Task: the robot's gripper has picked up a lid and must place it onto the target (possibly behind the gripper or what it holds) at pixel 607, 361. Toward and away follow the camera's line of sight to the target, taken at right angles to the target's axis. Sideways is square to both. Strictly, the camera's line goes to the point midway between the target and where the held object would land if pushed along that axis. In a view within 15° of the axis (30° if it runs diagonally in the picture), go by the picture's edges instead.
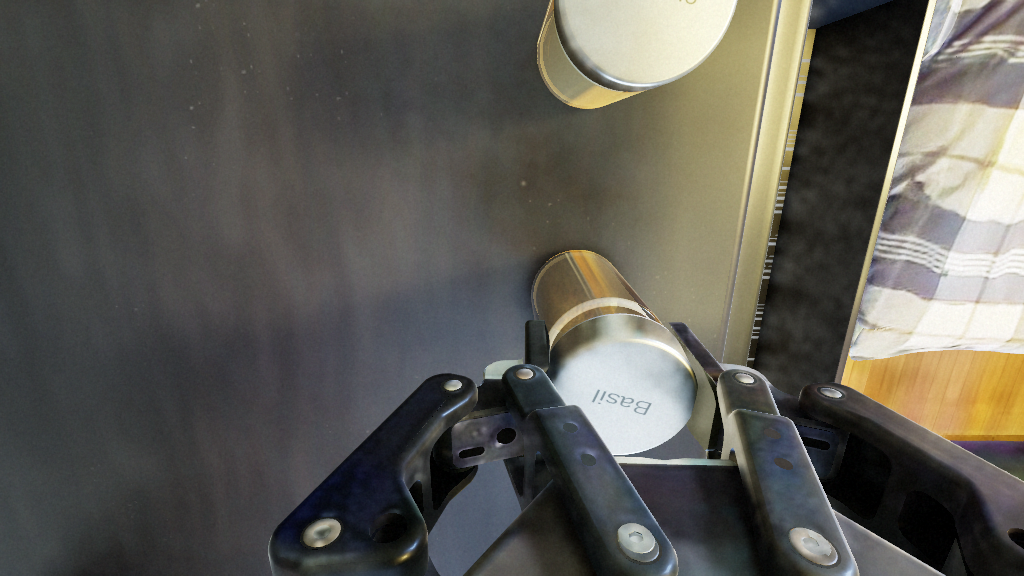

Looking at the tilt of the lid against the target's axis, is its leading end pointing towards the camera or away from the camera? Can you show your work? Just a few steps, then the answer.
Leading end at (613, 372)
10 mm back along its center line: (619, 393)
If it were straight, that would be at (621, 388)
The difference has a component of 4.1 px away from the camera
At about 2.96 px/mm, that's 4.1 / 2.96 = 1.4 mm
Its tail end leans asin(1.4 / 10) = 8° that way, so its leading end points towards the camera
=> towards
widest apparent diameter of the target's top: 128 px
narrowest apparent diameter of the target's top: 113 px
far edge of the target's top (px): (630, 411)
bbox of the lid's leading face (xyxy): [544, 312, 685, 425]
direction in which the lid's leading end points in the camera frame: [0.03, -0.46, 0.89]
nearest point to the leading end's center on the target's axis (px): (613, 373)
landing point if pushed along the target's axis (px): (608, 360)
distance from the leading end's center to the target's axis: 0.4 mm
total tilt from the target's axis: 10°
